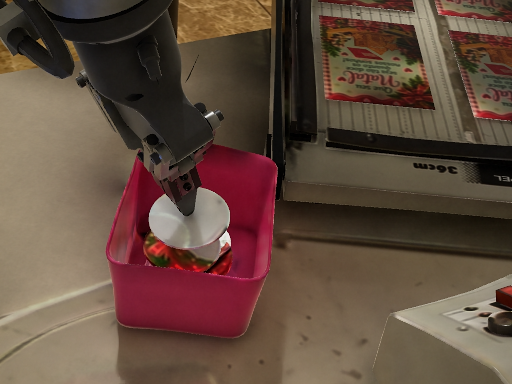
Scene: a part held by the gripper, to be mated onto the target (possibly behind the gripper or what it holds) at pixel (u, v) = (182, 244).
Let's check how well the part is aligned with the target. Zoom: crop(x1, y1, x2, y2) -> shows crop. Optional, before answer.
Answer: crop(110, 170, 260, 320)
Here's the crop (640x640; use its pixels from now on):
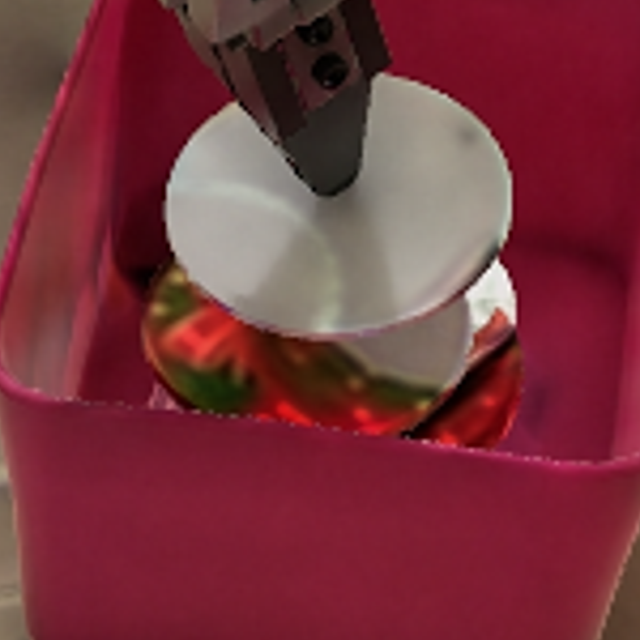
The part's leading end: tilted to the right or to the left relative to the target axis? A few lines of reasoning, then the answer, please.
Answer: Leading end at (339, 206)
10 mm back along its center line: (336, 163)
If it were straight, that would be at (343, 158)
The difference has a component of 6.3 px to the left
At about 6.64 px/mm, that's 6.3 / 6.64 = 0.9 mm
Its tail end leans asin(0.9 / 10) = 5° that way, so its leading end points to the right
Final answer: Right
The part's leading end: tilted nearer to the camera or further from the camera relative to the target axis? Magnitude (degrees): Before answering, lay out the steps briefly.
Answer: If it were straight, the part would be seen about 47° from end-on
It's seen about 41° from end-on
Its tail end leans 47 - 41 = 6° nearer to the camera, so its leading end points further from the camera
Final answer: Further, 6 degrees
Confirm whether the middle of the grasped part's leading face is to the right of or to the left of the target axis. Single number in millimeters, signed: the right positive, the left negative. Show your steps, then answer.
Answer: Leading end at (339, 206), target at (308, 316)
Gap along the axis ≈ 30.0 mm
Pushed straight on, it lands at (330, 343)
Its miss has a component of 24.1 px to the right
Scale that way ≈ 6.29 px/mm
Offset = 24.1 / 6.29 = 3.8 mm
Final answer: 3.8
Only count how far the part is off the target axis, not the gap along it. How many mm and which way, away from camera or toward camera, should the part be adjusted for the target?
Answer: 5.7 mm away from the camera.
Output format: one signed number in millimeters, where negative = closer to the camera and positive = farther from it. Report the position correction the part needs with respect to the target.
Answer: 5.7
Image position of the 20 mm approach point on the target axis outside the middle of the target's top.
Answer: (313, 226)
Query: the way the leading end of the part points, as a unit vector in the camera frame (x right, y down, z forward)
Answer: [-0.01, 0.68, 0.73]
